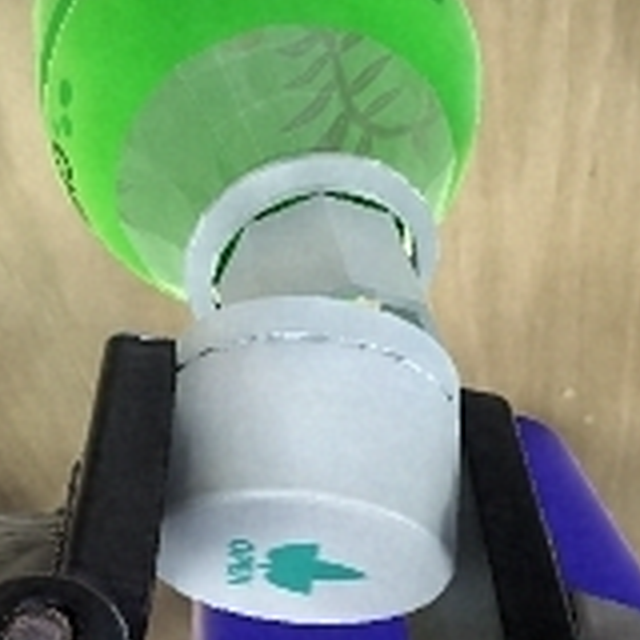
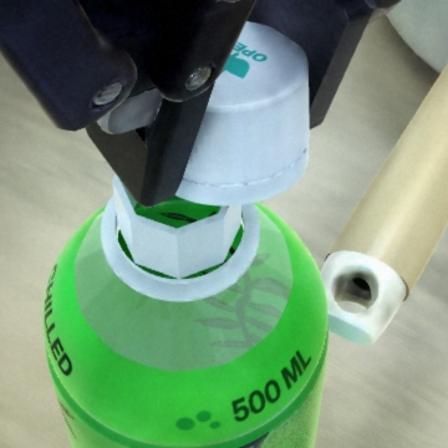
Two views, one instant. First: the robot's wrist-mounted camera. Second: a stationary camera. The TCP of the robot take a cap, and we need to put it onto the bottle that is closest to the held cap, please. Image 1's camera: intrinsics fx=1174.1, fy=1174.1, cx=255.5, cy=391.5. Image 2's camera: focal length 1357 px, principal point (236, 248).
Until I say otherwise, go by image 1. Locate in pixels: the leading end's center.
(311, 380)

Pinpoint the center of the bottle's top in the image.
(341, 369)

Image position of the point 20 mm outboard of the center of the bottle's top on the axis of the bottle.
(380, 501)

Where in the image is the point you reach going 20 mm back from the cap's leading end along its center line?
(295, 561)

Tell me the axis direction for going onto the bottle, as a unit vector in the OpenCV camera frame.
[-0.14, -0.68, 0.72]

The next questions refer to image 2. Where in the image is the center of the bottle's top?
(177, 179)

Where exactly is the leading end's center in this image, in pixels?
(227, 157)

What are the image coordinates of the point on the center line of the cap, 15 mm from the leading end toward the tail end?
(225, 88)

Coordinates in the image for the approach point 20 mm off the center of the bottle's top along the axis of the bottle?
(174, 118)

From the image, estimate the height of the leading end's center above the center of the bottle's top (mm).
10 mm

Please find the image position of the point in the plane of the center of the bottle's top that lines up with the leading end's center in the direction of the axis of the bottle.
(227, 185)

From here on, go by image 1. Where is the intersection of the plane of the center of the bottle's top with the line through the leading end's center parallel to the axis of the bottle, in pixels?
(295, 320)

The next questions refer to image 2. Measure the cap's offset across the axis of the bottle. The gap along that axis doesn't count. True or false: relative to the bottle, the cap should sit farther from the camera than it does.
True

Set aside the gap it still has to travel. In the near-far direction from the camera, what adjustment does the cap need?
Move it farther from the camera.

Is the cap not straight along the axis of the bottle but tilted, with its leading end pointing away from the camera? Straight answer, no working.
No
